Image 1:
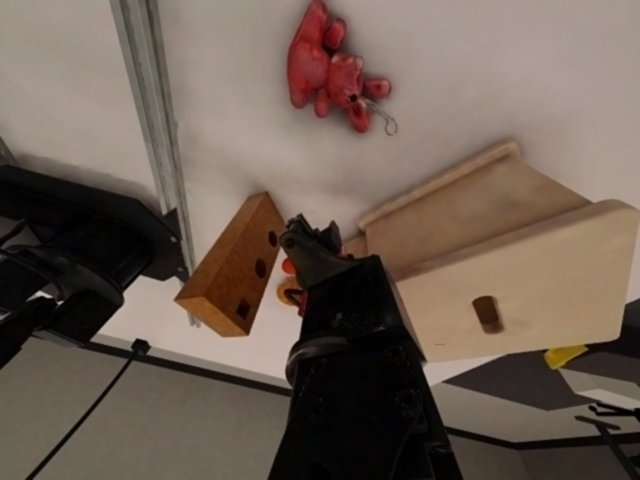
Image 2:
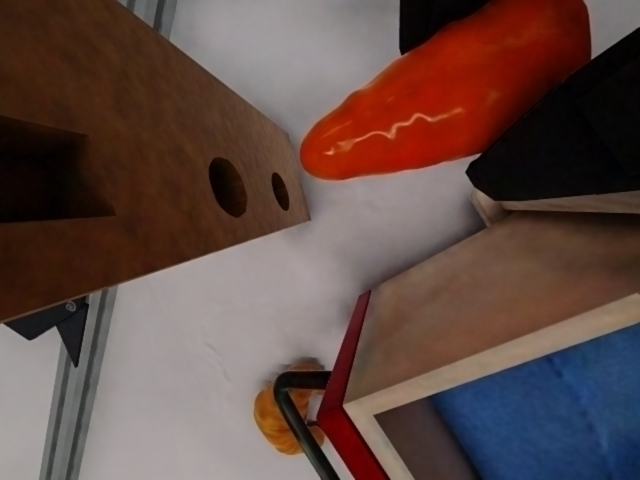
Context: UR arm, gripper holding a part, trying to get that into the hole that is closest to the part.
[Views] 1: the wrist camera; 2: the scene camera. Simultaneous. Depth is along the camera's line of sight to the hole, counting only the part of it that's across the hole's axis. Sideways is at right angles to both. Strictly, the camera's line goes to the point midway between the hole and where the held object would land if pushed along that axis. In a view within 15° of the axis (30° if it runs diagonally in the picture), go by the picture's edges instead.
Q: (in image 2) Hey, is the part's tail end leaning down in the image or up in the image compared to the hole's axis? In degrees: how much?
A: Up, 5°
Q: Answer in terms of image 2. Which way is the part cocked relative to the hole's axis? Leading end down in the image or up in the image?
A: Down
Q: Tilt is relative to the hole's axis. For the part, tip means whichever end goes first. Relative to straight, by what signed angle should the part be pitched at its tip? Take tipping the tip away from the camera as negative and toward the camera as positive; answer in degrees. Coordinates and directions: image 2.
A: -8°
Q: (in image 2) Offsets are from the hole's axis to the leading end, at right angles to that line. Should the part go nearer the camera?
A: No
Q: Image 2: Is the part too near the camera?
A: Yes
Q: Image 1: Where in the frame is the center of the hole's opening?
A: [260, 268]
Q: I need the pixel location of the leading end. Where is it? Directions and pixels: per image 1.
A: [282, 268]
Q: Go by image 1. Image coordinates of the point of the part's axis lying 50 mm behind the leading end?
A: [332, 251]
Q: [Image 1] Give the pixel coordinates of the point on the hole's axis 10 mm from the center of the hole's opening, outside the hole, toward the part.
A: [269, 266]
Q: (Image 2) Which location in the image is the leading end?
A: [301, 163]
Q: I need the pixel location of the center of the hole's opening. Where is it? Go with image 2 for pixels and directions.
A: [229, 187]
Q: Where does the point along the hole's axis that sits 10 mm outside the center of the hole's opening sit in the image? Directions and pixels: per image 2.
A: [258, 177]
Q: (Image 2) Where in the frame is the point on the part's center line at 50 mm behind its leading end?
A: [494, 81]
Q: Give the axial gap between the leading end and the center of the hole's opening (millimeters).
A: 25 mm
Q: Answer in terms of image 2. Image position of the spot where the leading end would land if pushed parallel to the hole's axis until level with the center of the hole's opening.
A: [222, 189]
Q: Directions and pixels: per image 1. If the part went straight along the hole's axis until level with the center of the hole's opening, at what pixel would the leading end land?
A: [259, 271]
